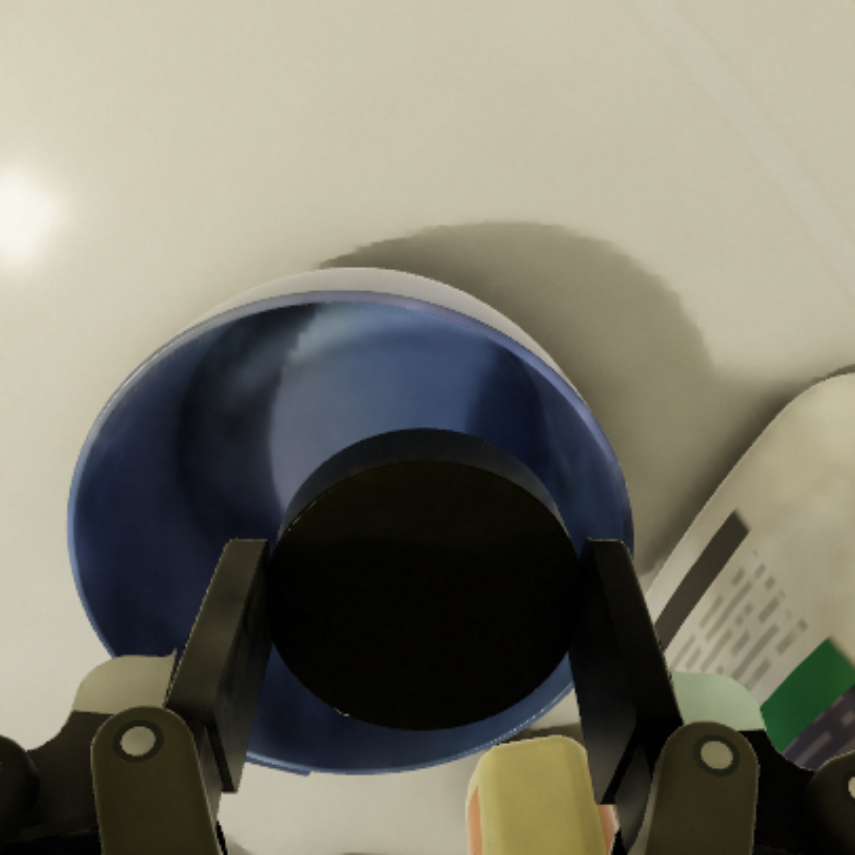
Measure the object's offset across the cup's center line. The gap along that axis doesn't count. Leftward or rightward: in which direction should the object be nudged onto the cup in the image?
Leftward

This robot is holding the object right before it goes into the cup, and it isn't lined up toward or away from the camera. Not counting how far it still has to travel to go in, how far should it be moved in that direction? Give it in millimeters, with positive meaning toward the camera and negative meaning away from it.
-8 mm

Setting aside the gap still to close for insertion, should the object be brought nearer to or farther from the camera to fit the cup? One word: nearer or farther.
farther

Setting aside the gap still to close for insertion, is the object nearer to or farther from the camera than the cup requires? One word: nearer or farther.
nearer

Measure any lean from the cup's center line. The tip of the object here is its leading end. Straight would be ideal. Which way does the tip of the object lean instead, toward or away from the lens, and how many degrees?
Away from the lens, 3°

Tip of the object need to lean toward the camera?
Yes

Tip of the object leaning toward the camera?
No
